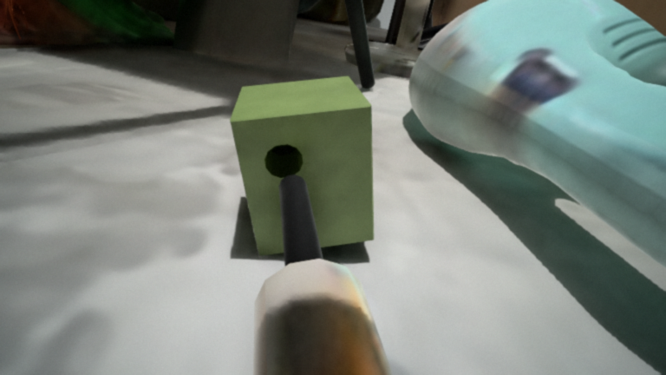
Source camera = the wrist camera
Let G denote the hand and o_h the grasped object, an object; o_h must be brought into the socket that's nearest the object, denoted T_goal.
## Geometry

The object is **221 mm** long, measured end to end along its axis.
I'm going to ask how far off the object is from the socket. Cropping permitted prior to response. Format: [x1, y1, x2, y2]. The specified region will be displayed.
[220, 120, 350, 250]
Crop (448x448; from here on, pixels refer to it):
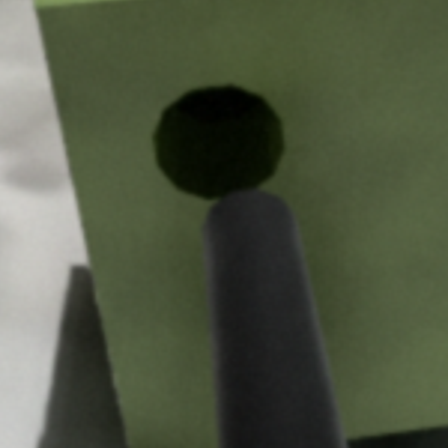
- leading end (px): (249, 225)
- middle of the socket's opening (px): (219, 143)
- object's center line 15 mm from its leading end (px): (256, 337)
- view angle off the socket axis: 24°
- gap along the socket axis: 6.3 mm
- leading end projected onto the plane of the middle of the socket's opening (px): (246, 186)
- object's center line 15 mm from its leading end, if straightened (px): (258, 337)
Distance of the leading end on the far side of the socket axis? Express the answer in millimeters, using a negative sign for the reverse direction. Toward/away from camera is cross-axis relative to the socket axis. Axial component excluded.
3.8
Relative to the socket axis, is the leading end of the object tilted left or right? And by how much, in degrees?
right, 1°
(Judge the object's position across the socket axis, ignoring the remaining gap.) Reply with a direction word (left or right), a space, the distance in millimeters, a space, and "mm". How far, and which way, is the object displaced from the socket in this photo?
right 1.9 mm
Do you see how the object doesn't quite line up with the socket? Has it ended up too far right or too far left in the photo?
It's ended up too far right.
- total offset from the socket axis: 4.2 mm
